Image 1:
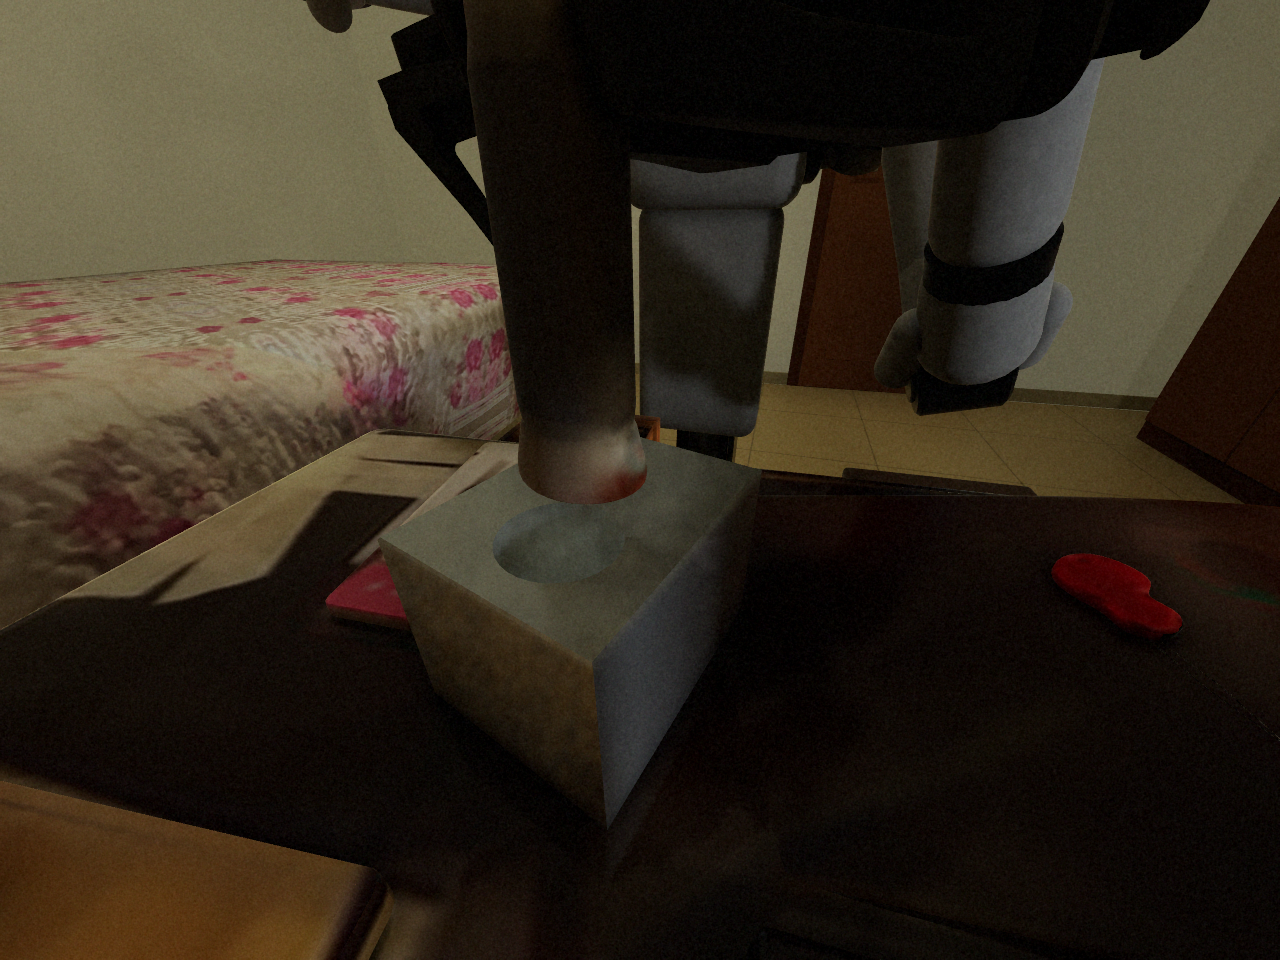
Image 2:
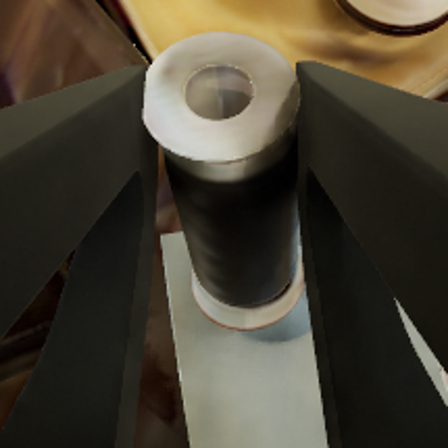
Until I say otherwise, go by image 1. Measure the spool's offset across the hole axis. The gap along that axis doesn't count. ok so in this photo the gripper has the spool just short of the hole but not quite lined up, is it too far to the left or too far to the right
too far to the right
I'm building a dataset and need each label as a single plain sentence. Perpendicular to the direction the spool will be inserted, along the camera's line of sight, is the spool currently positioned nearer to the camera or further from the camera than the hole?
It is positioned nearer to the camera.
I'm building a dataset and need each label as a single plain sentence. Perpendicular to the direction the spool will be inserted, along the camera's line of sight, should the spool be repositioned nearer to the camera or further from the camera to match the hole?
It should be repositioned further from the camera.
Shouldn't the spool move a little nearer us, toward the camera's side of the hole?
No
